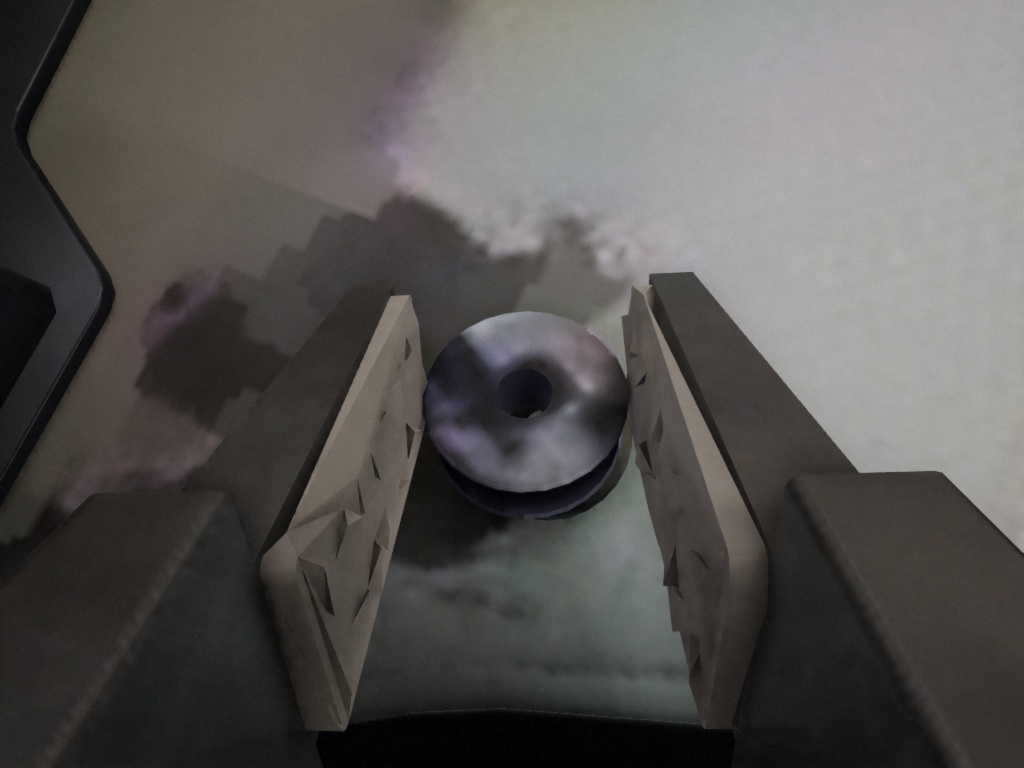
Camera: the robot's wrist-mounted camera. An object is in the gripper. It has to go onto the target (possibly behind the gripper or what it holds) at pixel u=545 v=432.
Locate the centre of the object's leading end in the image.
(527, 430)
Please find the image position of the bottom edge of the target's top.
(546, 521)
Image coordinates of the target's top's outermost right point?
(633, 431)
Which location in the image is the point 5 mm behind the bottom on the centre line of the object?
(526, 410)
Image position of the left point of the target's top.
(459, 432)
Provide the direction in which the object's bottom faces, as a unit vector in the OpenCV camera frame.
[0.06, 0.50, 0.86]
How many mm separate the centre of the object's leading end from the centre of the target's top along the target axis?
Can't tell exactly from nearly end-on: probably 0 to 11 mm. A side view would settle it.
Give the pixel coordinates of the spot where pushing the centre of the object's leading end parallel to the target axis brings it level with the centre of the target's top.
(529, 436)
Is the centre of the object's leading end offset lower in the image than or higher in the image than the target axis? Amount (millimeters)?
0.5 mm lower
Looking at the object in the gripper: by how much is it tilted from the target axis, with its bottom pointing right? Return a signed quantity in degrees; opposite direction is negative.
1
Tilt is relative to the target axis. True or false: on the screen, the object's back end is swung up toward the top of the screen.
True
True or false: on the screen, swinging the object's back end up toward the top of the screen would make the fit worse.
True
